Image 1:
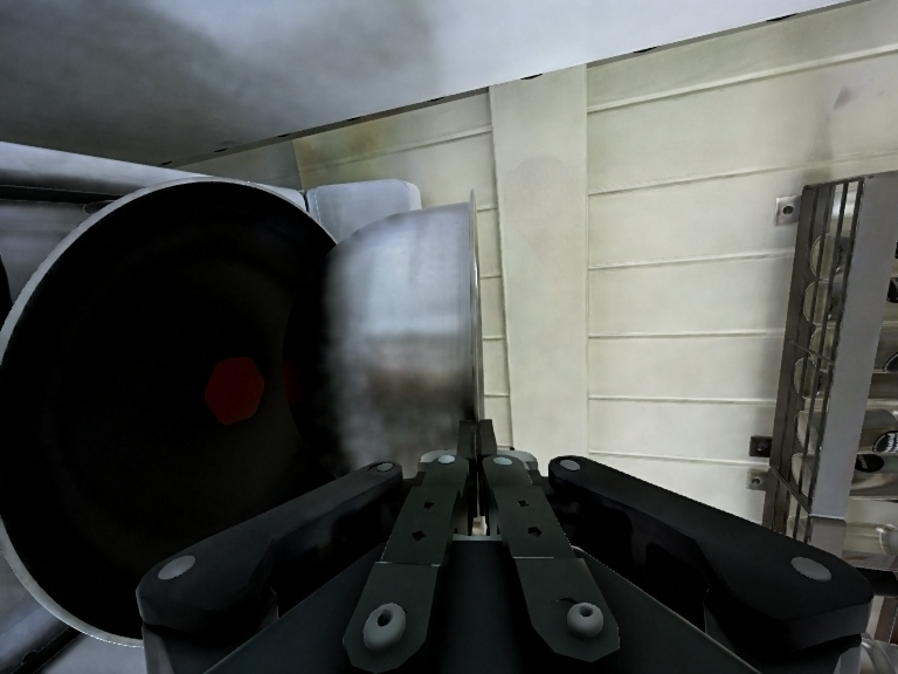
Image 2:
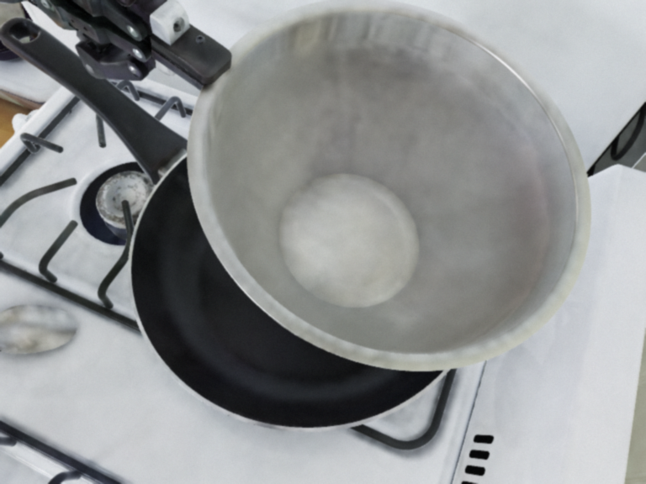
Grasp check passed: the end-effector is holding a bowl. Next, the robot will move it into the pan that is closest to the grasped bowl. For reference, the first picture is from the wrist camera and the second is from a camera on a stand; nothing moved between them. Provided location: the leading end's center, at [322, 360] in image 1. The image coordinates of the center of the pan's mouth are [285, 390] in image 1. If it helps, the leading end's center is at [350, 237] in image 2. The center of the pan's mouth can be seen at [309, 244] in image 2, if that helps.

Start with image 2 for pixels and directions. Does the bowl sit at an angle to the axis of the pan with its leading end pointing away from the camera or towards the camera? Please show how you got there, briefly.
Leading end at [350, 237]
50 mm back along its center line: [368, 209]
If it were straight, that would be at [356, 199]
The difference has a component of 7.6 px towards the camera
At about 1.31 px/mm, that's 7.6 / 1.31 = 5.8 mm
Its back end leans asin(5.8 / 50) = 7° that way, so its leading end points away from the camera
Answer: Away
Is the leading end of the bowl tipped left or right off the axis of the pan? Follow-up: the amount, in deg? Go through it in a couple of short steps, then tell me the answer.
Leading end at [350, 237]
50 mm back along its center line: [368, 209]
If it were straight, that would be at [356, 199]
The difference has a component of 12.9 px right
At about 1.57 px/mm, that's 12.9 / 1.57 = 8.2 mm
Its back end leans asin(8.2 / 50) = 9° that way, so its leading end points left
Answer: 9 deg left
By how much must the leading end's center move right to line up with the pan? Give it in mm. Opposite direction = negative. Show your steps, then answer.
Leading end at [350, 237], pan at [309, 244]
Gap along the axis ≈ 12.9 mm
Pushed straight in, it lands at [349, 245]
Its miss has a component of 39.6 px right
Scale that way ≈ 1.33 px/mm
Offset = 39.6 / 1.33 = 29.8 mm
Answer: -29.8
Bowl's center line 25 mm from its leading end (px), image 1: [356, 359]
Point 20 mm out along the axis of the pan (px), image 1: [309, 390]
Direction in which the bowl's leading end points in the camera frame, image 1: [-0.99, 0.03, 0.10]
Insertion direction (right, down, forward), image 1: [-0.95, 0.03, 0.30]
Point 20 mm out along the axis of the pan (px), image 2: [309, 231]
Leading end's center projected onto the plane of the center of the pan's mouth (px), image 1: [308, 361]
